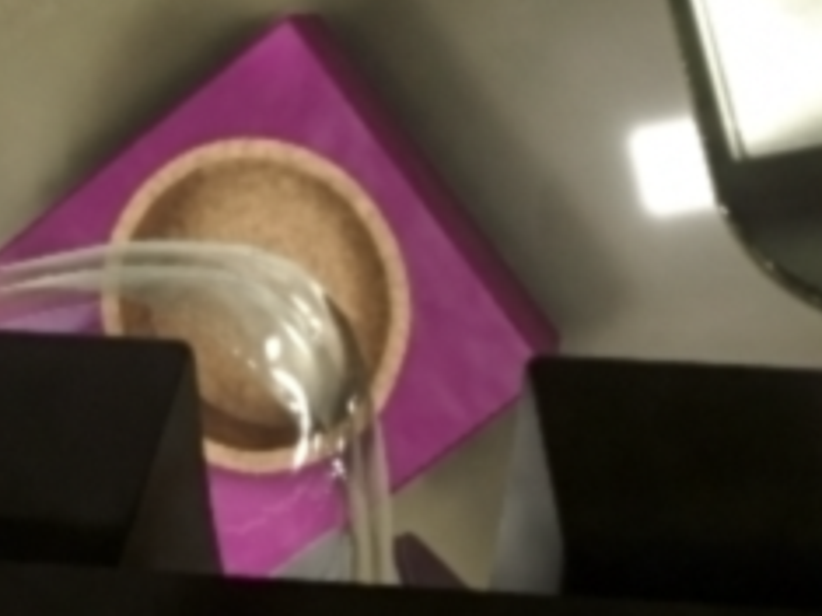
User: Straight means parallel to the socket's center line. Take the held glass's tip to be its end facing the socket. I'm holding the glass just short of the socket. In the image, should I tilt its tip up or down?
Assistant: Down
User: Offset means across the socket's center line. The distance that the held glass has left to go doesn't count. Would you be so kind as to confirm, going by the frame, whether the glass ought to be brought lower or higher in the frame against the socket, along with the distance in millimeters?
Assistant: Higher, 4 mm
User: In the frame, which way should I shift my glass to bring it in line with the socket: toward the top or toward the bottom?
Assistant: top
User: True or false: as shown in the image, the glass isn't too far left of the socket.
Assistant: True
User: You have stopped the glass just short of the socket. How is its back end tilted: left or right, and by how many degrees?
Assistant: Right, 3.3°
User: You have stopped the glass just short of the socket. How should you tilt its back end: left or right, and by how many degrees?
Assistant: Left, 3.3°
